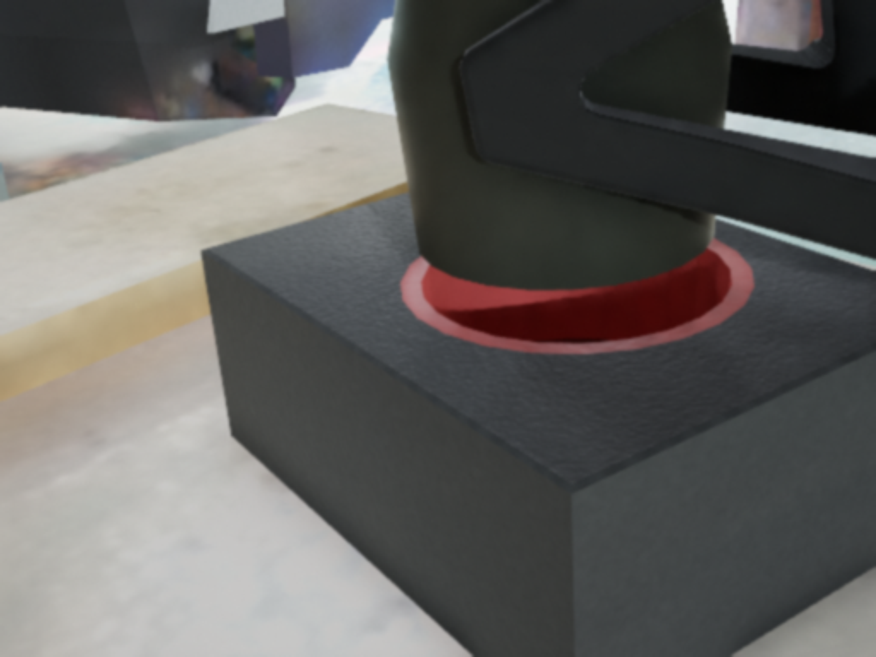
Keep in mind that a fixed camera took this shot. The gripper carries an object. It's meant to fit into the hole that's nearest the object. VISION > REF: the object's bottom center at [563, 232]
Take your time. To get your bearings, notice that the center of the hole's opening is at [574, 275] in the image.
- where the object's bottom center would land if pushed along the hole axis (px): [564, 284]

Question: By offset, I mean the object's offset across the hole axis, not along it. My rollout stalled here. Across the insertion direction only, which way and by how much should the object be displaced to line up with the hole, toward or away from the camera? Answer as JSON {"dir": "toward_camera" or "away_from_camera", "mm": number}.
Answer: {"dir": "away_from_camera", "mm": 3.8}
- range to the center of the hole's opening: 19.6 cm
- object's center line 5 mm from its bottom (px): [562, 202]
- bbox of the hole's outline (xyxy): [420, 222, 732, 343]

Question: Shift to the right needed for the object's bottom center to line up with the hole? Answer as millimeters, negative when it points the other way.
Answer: 1.6

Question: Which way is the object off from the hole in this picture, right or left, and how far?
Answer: Left, 1.6 mm
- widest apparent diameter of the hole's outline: 311 px
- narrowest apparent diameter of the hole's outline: 122 px
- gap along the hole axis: 9.3 mm
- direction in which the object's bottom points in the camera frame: [0.08, 0.90, 0.42]

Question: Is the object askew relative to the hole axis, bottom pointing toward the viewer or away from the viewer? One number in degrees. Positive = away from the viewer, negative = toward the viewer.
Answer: 0
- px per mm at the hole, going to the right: 6.0
